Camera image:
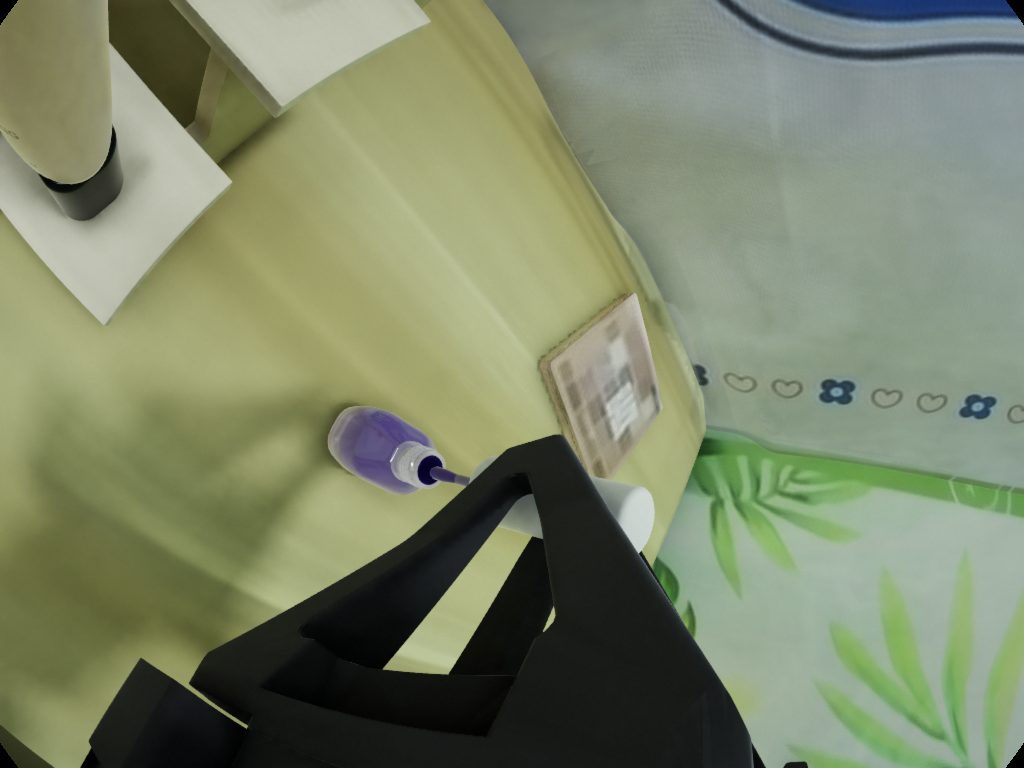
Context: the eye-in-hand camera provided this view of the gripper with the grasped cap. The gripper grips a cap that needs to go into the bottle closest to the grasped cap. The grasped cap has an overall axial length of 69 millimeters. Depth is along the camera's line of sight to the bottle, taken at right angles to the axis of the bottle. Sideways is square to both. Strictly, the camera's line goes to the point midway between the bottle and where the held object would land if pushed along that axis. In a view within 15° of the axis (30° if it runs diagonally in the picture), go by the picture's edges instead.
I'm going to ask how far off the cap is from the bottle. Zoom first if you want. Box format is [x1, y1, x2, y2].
[400, 420, 500, 520]
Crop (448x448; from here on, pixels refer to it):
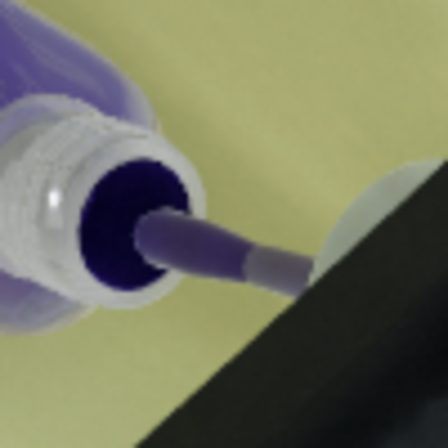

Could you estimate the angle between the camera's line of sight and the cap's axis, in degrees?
34°

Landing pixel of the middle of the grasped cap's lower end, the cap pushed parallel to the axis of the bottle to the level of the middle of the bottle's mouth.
(133, 226)

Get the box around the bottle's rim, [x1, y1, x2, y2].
[81, 161, 190, 289]

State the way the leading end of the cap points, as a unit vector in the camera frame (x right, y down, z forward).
[-0.68, 0.00, 0.73]

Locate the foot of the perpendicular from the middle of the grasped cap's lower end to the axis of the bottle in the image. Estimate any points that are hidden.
(154, 233)

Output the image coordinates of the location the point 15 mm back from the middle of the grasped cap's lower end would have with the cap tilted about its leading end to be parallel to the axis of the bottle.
(288, 290)

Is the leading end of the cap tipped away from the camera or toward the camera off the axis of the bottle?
Away

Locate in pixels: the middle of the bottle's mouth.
(136, 225)

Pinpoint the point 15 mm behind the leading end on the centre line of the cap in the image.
(285, 272)

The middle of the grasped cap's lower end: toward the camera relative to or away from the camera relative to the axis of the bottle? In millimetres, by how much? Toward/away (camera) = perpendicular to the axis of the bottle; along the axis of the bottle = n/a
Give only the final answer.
Toward, 0.2 mm

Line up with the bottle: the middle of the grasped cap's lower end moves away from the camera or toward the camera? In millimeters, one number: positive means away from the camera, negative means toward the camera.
0.2

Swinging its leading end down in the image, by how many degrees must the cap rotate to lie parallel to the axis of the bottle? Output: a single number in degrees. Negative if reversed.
-3

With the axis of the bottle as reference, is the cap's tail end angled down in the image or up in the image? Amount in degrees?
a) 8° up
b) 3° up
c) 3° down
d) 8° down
b
